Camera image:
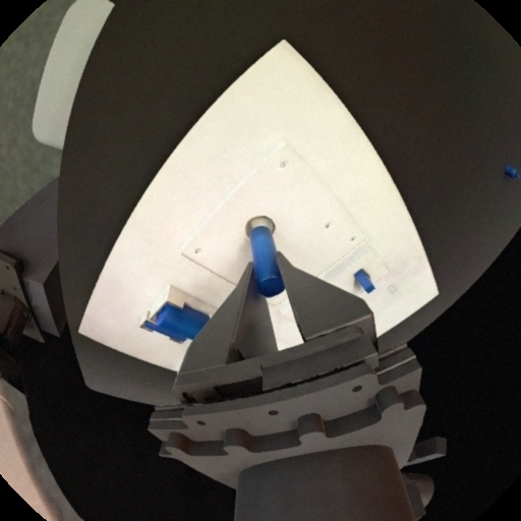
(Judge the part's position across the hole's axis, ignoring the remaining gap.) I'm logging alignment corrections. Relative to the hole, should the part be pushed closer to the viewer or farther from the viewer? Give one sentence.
It should be pushed farther from the viewer.
